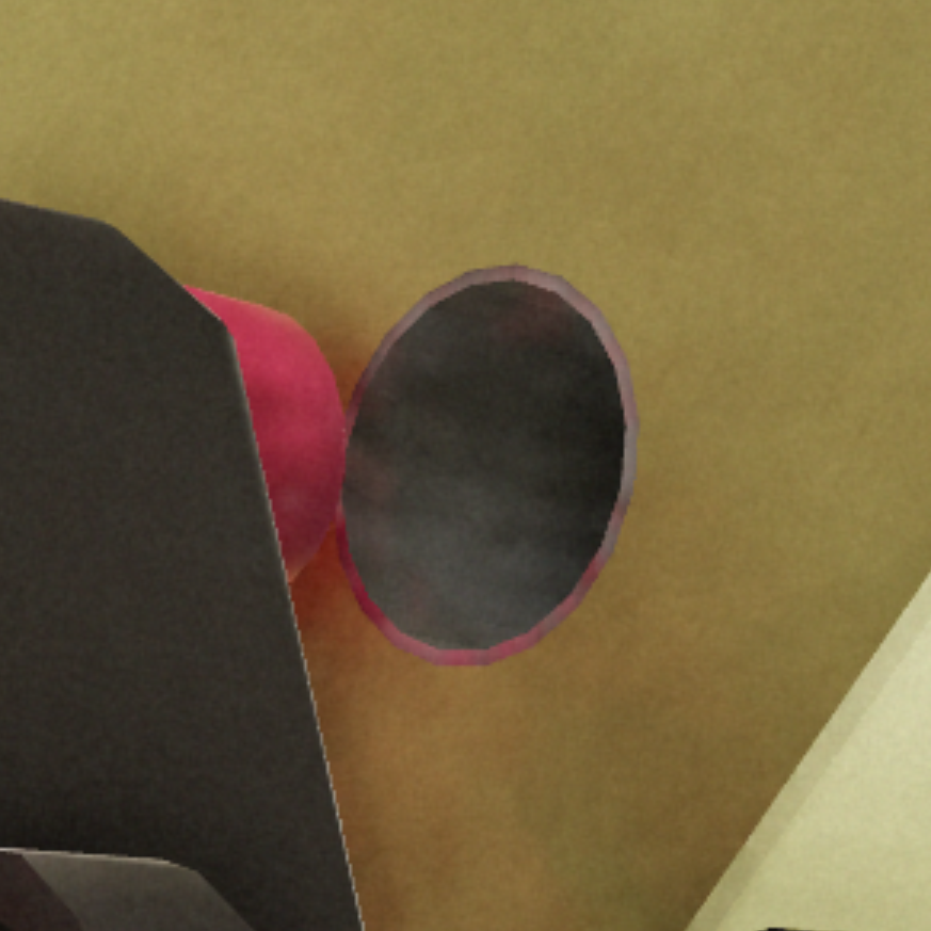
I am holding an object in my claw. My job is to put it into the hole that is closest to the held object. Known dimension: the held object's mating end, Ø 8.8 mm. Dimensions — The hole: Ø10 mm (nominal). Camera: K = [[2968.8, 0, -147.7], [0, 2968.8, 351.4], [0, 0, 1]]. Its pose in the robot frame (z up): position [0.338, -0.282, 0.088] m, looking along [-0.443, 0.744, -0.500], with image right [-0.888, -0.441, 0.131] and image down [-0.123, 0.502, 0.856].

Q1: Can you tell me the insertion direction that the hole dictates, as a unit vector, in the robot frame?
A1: [-0.99, 0.15, 0.00]
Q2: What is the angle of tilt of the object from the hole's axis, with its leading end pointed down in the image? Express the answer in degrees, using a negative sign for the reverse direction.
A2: -8
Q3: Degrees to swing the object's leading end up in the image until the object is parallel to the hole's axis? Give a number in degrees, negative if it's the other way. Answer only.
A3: -8
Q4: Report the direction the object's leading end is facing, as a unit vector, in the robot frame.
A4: [-0.99, 0.06, -0.12]
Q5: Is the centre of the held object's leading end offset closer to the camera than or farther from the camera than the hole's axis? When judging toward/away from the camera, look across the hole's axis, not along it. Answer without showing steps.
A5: farther
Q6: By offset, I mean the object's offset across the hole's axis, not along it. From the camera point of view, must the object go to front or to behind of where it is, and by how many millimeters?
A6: To front, 6.3 mm
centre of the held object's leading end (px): (281, 452)
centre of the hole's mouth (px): (476, 464)
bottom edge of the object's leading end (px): (261, 596)
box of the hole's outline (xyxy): [343, 281, 624, 650]
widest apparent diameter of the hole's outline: 376 px
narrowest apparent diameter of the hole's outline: 274 px
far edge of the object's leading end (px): (189, 429)
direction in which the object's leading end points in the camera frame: [0.84, 0.05, 0.54]
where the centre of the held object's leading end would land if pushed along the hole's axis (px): (311, 460)
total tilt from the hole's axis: 8°
